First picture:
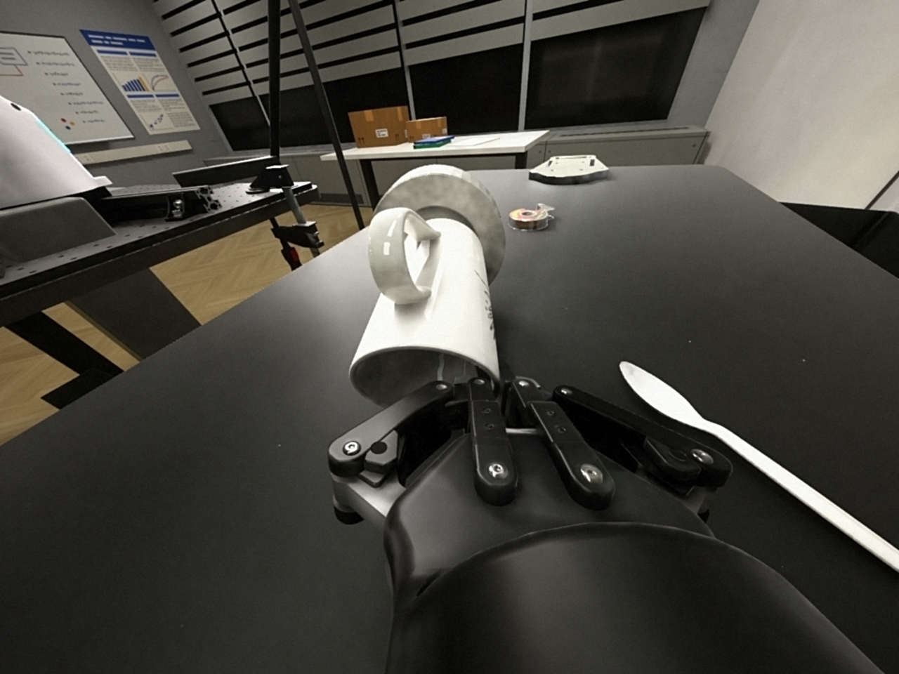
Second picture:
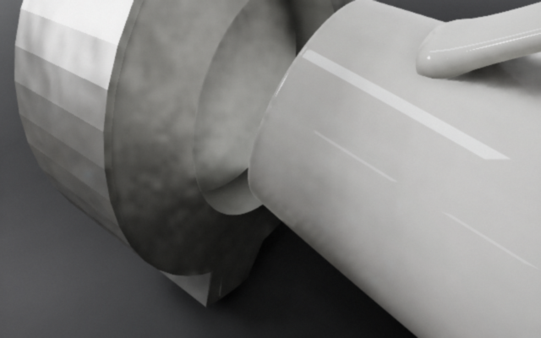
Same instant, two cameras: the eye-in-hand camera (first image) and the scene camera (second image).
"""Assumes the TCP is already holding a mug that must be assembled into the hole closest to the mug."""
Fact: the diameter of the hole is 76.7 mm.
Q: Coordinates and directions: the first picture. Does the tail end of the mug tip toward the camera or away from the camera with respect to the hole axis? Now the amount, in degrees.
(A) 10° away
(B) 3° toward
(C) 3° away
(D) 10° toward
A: A
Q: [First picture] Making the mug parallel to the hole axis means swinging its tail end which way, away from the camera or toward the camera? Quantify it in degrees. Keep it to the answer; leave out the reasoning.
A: 10° toward
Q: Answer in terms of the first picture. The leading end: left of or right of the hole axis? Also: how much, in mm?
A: 6 mm right
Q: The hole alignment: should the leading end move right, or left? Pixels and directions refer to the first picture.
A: left
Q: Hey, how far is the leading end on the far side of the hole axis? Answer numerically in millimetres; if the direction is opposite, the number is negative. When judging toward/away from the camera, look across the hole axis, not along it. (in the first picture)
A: -2
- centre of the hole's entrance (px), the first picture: (436, 251)
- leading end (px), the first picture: (443, 256)
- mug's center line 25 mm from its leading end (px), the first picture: (440, 274)
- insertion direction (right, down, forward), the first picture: [0.05, -0.67, 0.74]
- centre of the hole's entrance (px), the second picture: (279, 108)
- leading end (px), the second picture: (316, 109)
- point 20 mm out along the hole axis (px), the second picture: (334, 129)
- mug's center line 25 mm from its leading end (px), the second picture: (384, 148)
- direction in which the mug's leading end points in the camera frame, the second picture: [-0.78, -0.53, 0.33]
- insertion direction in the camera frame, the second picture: [-0.81, -0.39, 0.45]
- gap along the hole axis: 10 mm
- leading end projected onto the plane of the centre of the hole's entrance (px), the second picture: (290, 99)
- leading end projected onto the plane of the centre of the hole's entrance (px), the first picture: (443, 251)
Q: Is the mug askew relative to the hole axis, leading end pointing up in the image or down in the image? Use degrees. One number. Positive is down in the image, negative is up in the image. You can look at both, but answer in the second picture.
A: -9
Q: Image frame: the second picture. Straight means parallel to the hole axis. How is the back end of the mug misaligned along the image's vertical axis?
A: Tilted down
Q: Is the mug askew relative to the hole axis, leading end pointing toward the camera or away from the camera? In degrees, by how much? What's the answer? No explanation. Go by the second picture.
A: 5° toward
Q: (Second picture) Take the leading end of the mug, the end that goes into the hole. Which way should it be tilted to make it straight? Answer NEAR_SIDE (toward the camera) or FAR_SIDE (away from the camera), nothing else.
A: FAR_SIDE
